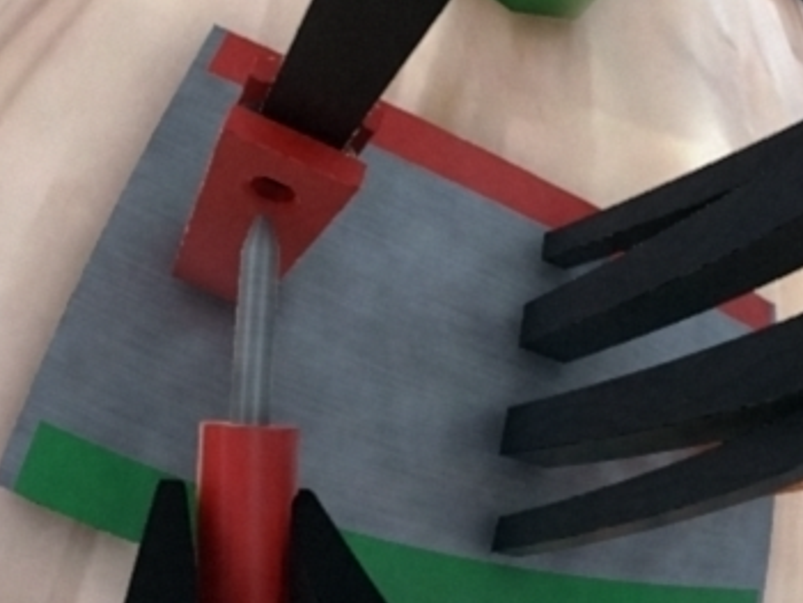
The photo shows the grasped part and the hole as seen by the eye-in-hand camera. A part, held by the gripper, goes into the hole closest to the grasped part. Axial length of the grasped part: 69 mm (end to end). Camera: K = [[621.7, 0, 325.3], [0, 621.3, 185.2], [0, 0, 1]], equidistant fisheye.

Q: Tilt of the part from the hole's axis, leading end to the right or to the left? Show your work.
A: Leading end at (263, 215)
50 mm back along its center line: (244, 533)
If it were straight, that would be at (150, 521)
The difference has a component of 96.5 px to the right
At about 7.06 px/mm, that's 96.5 / 7.06 = 13.7 mm
Its tail end leans asin(13.7 / 50) = 16° that way, so its leading end points to the left
Final answer: Left
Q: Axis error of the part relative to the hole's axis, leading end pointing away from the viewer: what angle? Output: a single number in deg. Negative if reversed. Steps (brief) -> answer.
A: If it were straight, the part would be seen about 63° from end-on
It's seen about 73° from end-on
Its tail end leans 73 - 63 = 10° away from the viewer, so its leading end points toward the viewer
Final answer: -10
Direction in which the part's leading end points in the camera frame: [0.04, -0.94, 0.35]
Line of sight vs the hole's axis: 61°
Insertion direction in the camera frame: [0.27, -0.81, 0.52]
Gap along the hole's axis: 2.9 mm
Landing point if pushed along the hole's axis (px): (269, 200)
